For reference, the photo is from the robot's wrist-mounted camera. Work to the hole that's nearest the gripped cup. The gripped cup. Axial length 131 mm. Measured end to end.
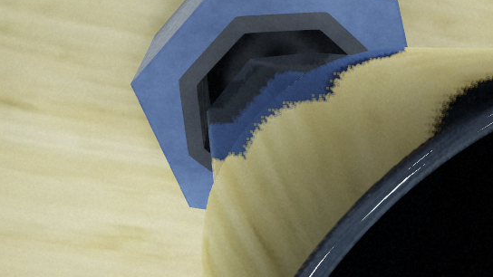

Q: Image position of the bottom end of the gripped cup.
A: [288, 133]

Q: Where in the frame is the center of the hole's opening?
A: [285, 112]

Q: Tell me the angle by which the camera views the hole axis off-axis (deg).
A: 26 degrees

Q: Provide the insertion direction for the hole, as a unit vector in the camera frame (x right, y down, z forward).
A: [-0.07, -0.44, 0.89]

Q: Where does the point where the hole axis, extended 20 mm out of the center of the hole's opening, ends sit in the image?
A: [289, 140]

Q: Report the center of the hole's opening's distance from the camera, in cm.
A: 18.7 cm

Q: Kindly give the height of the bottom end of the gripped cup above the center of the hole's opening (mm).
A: 14.2 mm

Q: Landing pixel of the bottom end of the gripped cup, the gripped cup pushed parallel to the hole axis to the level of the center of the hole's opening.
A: [285, 114]

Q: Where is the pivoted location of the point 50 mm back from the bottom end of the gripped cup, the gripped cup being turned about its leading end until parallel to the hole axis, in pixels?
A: [302, 231]

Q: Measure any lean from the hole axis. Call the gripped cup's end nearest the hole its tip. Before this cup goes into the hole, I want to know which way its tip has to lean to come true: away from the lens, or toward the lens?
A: Toward the lens

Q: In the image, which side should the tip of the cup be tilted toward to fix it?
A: Right
